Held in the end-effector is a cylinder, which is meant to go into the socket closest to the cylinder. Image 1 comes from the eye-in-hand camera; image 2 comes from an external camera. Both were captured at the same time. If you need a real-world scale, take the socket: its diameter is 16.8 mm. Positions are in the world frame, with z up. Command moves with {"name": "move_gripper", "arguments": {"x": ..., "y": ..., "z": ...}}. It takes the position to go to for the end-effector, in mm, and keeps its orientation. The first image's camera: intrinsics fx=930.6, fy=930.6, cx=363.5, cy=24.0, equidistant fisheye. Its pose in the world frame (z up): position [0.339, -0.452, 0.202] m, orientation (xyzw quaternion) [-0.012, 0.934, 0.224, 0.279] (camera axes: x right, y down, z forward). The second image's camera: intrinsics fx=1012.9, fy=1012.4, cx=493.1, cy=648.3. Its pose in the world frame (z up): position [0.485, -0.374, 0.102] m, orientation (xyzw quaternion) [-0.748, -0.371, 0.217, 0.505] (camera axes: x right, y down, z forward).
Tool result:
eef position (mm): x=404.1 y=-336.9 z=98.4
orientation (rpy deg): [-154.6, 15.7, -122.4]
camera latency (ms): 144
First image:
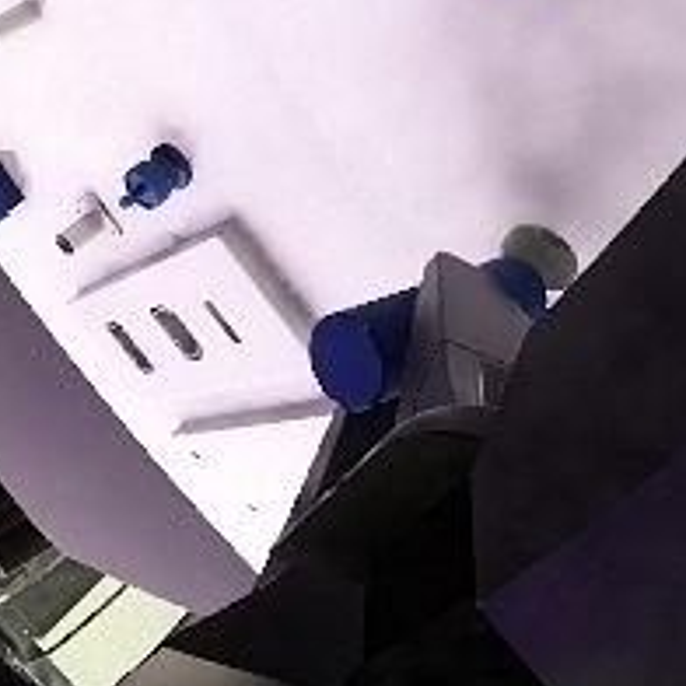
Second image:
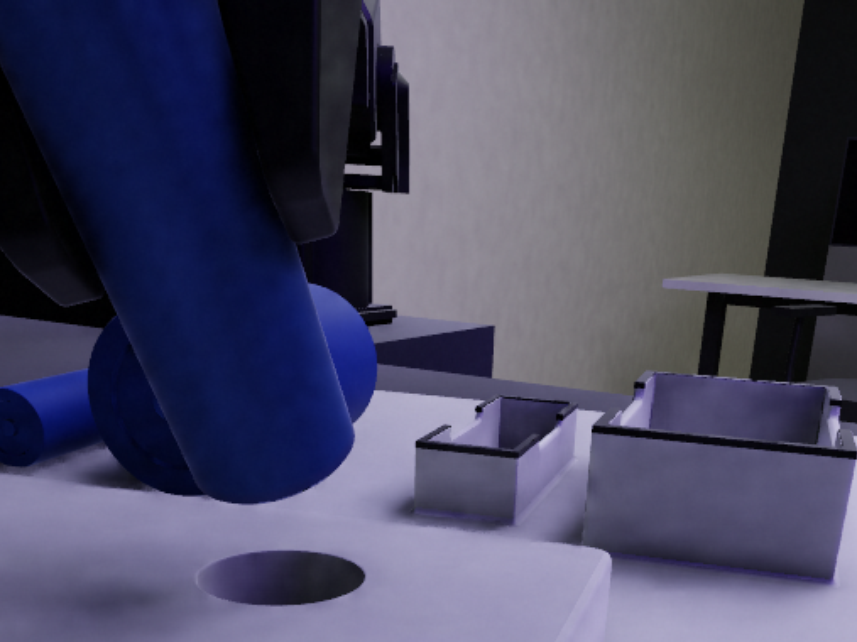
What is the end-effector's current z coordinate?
98.4

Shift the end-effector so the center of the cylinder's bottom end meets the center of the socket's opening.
{"name": "move_gripper", "arguments": {"x": 403.9, "y": -336.6, "z": 86.0}}

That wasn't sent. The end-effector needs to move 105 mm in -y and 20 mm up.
{"name": "move_gripper", "arguments": {"x": 404.1, "y": -441.9, "z": 118.4}}
